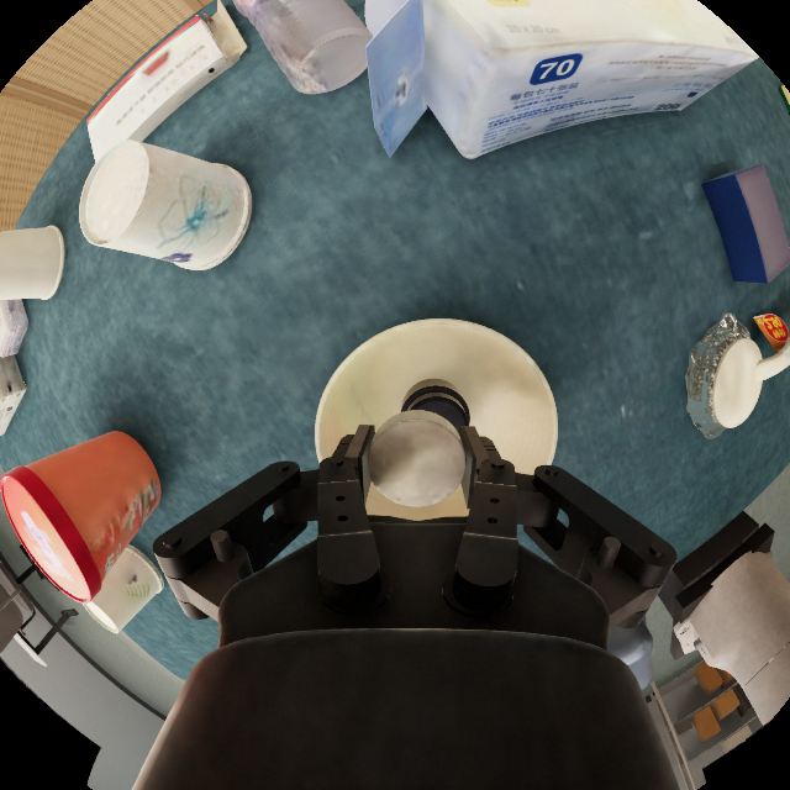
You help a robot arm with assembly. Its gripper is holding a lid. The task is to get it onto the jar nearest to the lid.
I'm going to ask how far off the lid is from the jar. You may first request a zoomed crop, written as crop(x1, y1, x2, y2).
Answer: crop(340, 350, 510, 520)
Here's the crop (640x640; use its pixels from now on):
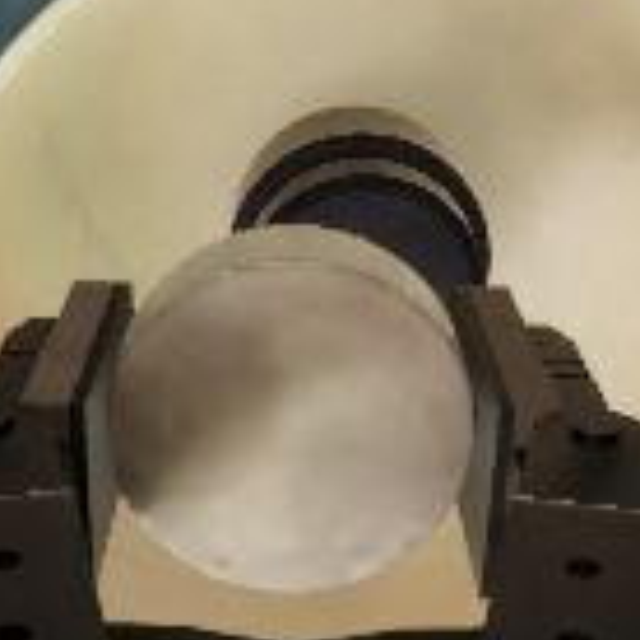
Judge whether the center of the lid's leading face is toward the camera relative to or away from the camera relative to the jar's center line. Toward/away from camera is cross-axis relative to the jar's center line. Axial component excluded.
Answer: toward
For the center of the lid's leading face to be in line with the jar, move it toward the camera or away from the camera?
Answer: away
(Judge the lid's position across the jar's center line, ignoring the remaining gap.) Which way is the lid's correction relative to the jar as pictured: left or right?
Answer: Right
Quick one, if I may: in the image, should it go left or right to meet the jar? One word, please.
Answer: right
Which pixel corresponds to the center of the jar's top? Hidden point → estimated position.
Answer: x=364, y=296
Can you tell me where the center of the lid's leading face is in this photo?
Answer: x=290, y=388
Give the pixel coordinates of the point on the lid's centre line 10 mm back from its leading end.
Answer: x=290, y=428
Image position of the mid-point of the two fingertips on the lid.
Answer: x=289, y=374
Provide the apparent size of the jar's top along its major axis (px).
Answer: 240 px
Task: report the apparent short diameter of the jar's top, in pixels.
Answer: 221 px
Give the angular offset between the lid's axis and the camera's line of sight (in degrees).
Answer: 25°
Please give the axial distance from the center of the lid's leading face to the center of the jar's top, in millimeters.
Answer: 34.2 mm
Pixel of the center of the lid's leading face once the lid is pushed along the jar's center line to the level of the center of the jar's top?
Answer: x=289, y=279
